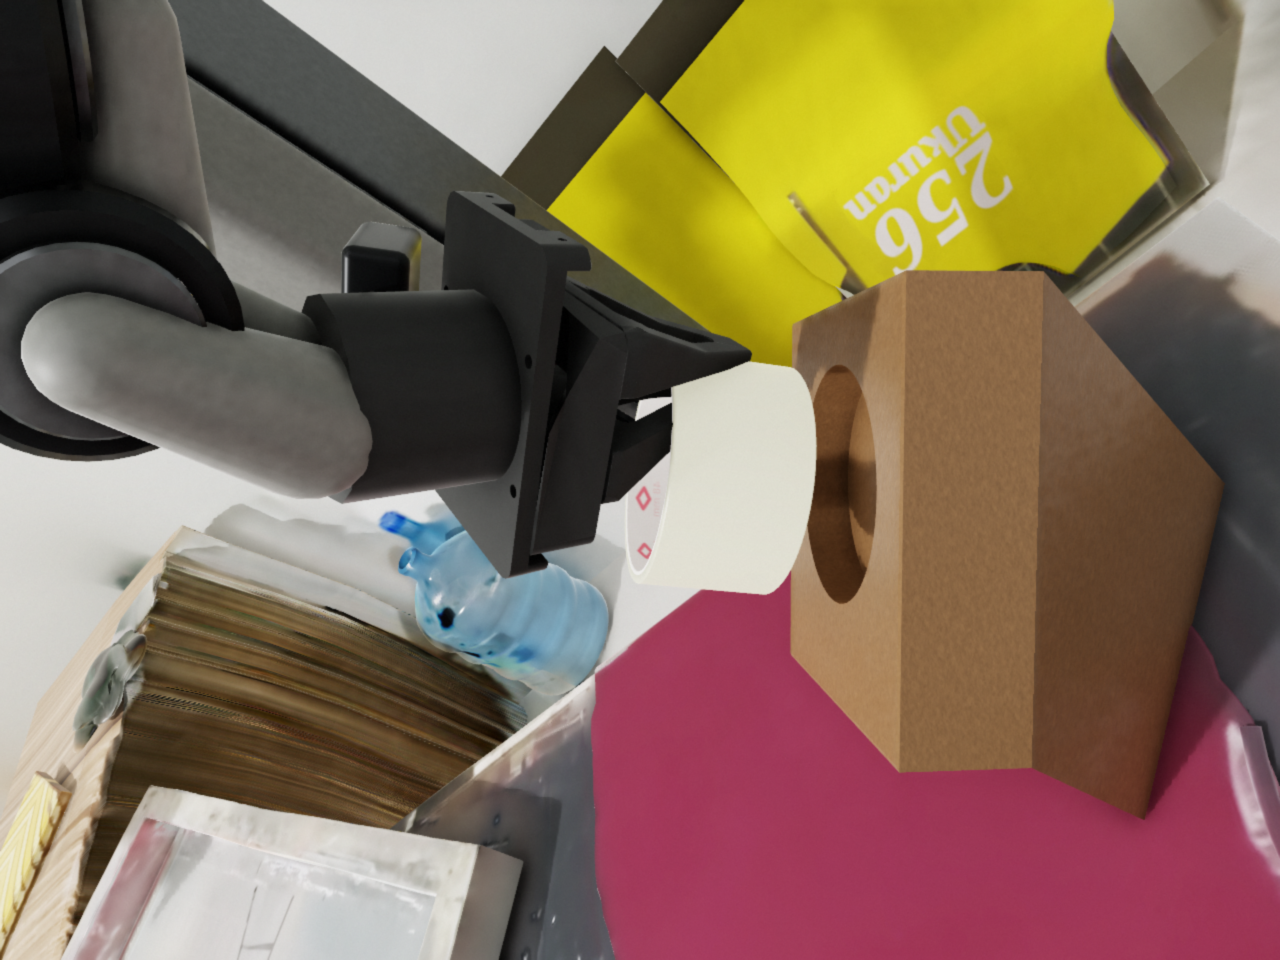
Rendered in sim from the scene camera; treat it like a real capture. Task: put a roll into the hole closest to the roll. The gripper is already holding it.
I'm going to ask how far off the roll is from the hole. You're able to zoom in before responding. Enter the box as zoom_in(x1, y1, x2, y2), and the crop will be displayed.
zoom_in(560, 230, 970, 640)
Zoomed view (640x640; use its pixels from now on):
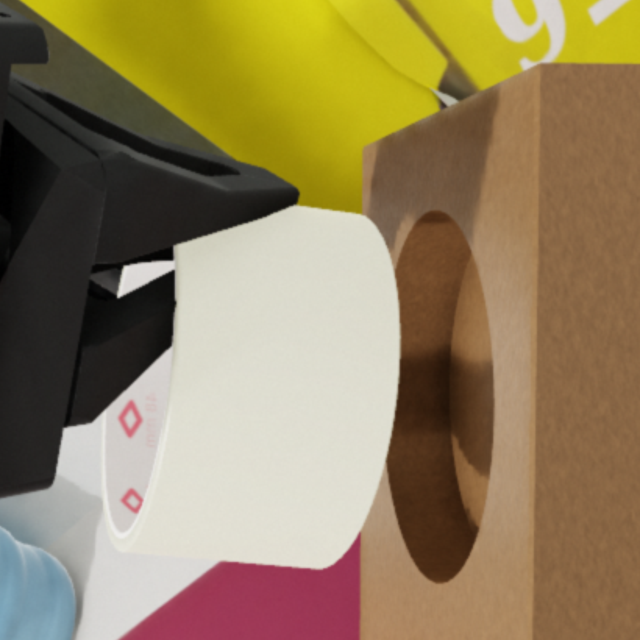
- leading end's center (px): (331, 391)
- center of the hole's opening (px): (430, 396)
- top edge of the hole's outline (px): (427, 211)
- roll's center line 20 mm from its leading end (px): (250, 382)
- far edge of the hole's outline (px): (381, 396)
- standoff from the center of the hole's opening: 24.6 mm
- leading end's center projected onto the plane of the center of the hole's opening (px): (431, 390)
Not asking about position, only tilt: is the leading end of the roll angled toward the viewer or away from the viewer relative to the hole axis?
away
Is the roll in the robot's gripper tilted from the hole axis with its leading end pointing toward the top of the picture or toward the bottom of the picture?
down
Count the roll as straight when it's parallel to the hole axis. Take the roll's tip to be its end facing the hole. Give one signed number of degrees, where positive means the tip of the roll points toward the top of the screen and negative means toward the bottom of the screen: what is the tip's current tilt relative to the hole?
-7
